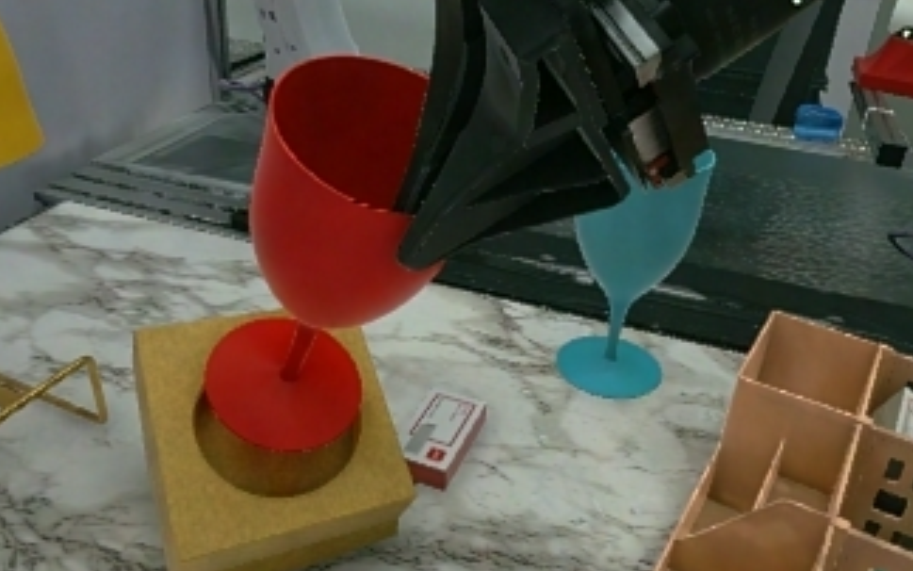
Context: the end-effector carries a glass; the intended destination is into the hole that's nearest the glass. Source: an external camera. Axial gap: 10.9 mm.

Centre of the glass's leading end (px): [285, 382]
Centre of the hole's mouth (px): [280, 416]
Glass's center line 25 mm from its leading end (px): [297, 353]
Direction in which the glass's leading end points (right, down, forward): [-0.39, 0.65, 0.66]
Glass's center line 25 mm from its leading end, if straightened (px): [295, 358]
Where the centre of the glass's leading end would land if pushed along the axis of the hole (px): [281, 391]
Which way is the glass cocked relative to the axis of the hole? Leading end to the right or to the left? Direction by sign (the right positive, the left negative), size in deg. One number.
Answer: 0
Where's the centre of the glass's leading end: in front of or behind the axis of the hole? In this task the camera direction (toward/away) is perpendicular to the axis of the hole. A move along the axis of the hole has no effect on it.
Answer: Behind
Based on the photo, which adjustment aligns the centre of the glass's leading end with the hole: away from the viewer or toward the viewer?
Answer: Toward
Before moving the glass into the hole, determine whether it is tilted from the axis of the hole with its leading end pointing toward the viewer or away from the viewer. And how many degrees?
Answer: 7 deg toward
